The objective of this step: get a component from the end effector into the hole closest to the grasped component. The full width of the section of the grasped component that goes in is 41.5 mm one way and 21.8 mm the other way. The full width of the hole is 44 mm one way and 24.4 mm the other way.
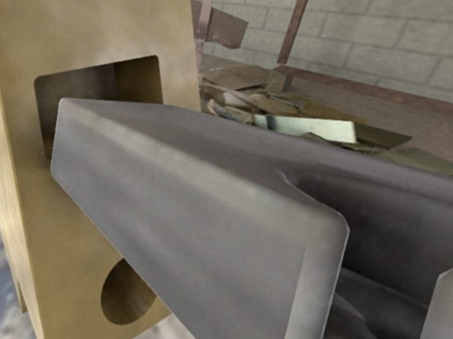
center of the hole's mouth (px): x=106, y=103
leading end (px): x=112, y=135
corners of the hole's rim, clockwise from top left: x=31, y=77, x=157, y=54, x=166, y=125, x=46, y=162
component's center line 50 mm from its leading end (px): x=318, y=237
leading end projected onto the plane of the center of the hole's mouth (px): x=109, y=134
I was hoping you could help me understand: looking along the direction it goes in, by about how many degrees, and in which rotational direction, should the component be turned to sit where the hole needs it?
15° counterclockwise
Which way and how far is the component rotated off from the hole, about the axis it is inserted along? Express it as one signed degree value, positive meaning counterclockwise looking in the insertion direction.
-15°
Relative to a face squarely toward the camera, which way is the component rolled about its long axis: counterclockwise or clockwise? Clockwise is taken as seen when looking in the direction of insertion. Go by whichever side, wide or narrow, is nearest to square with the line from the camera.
counterclockwise
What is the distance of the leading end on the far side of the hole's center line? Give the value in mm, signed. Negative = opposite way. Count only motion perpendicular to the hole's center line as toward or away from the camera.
4.2
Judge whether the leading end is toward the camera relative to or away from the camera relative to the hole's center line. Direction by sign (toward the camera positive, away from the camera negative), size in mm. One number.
-4.2
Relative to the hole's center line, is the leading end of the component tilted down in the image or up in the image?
up
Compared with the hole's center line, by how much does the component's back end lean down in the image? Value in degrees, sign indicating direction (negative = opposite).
3
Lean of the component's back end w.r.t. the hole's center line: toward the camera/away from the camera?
away
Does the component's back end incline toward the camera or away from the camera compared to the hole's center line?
away
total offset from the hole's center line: 9.7 mm
